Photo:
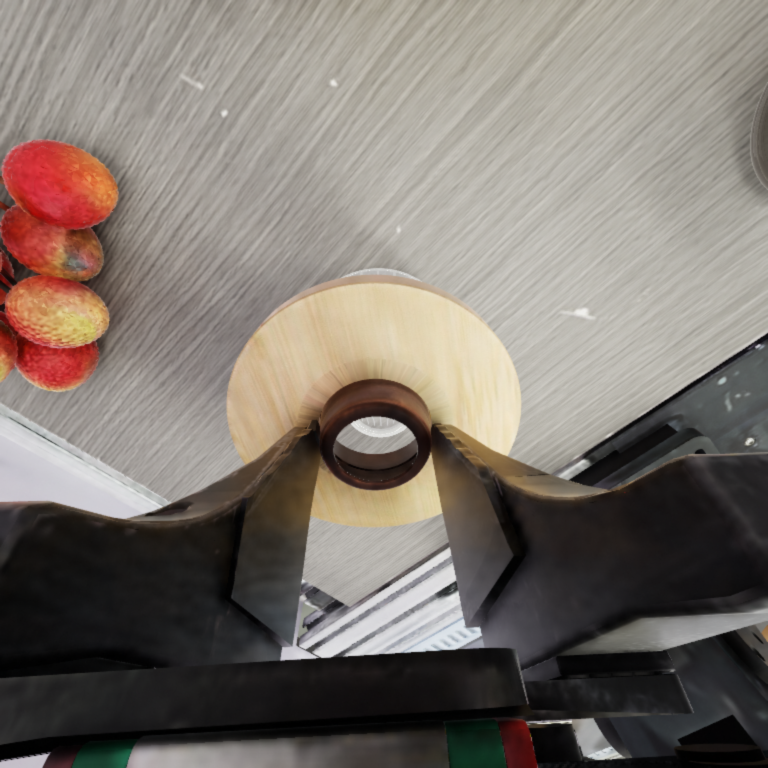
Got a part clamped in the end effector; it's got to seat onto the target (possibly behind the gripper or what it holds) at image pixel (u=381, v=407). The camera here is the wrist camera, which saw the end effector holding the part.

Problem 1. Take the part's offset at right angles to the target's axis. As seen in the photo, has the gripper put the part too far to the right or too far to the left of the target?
It has put it too far to the left.
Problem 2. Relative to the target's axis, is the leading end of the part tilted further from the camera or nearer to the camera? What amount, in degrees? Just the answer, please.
2° nearer
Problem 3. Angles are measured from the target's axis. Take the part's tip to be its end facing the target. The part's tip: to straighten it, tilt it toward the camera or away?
Away, by 2°.
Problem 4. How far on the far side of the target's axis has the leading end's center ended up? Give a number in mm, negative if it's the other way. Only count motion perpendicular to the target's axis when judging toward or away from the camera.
-0.1
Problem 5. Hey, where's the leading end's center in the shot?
(375, 412)
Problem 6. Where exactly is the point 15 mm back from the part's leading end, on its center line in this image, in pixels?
(375, 432)
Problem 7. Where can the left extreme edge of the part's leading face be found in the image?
(238, 415)
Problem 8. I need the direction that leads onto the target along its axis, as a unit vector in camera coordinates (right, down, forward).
[-0.03, -0.45, 0.89]
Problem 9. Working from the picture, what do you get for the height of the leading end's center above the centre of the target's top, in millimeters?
3.9
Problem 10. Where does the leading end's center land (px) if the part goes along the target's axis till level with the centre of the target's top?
(375, 407)
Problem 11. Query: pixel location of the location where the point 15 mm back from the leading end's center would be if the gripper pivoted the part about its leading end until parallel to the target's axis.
(375, 431)
